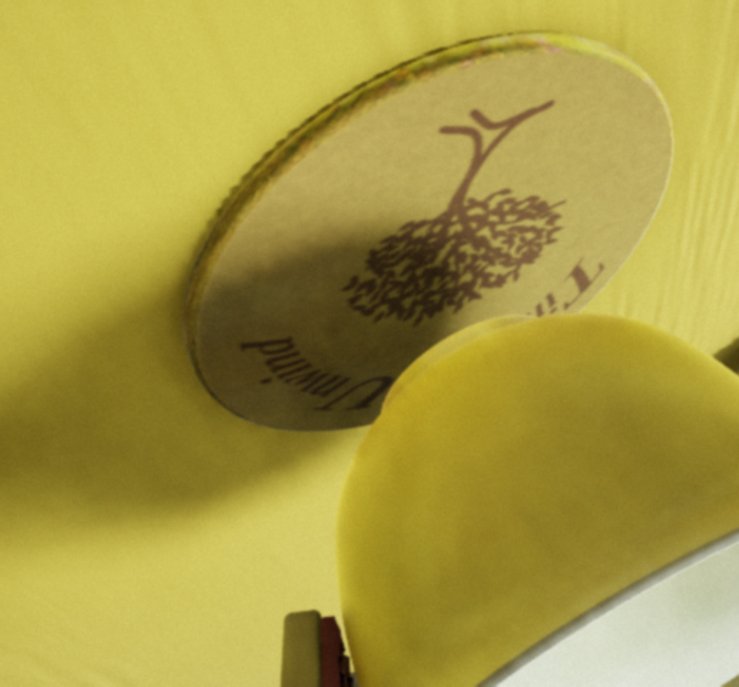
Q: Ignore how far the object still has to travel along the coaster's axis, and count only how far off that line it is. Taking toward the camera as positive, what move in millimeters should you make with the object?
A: -5.0 mm

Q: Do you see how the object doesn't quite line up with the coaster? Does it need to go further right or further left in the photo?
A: It needs to go further right.

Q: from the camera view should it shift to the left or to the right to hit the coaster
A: to the right

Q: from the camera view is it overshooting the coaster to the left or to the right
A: to the left
